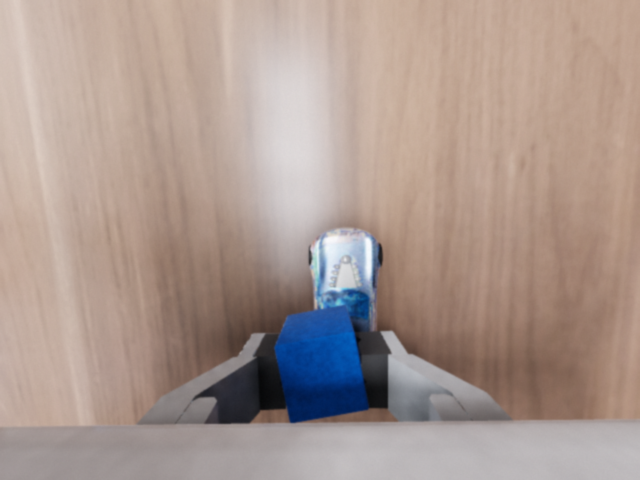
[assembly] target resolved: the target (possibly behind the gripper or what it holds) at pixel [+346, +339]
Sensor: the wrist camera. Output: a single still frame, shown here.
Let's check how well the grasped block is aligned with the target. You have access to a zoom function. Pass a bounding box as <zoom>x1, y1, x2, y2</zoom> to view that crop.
<zoom>240, 250, 410, 420</zoom>
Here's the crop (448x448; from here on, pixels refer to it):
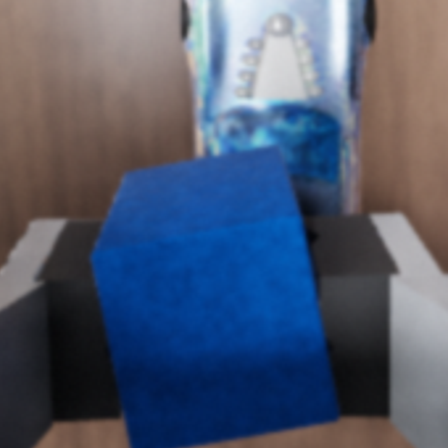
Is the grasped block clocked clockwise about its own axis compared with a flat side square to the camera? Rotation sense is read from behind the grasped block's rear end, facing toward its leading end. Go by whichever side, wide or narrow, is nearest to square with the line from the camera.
no
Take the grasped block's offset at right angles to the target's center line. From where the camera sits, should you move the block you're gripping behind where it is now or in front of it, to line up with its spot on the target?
Behind
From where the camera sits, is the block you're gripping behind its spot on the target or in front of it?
In front
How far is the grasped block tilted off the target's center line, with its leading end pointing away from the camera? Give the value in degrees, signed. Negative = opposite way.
4
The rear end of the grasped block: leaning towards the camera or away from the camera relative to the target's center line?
towards
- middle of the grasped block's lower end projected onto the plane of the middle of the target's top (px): [217, 224]
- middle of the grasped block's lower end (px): [216, 232]
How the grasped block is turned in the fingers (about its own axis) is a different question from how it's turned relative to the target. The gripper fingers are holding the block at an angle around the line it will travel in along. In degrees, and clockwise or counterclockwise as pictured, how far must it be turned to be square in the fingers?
10 degrees, clockwise
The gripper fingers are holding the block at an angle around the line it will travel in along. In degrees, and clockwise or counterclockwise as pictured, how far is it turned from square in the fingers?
10 degrees, counterclockwise
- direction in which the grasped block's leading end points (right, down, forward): [0.01, -0.04, 1.00]
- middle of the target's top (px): [281, 236]
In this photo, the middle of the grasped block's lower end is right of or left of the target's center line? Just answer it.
left
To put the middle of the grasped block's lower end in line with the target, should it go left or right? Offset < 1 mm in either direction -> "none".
right
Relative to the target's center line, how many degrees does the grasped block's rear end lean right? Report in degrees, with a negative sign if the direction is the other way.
3
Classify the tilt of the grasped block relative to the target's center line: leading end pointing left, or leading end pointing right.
left
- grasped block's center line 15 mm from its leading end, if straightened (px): [209, 296]
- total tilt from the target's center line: 5°
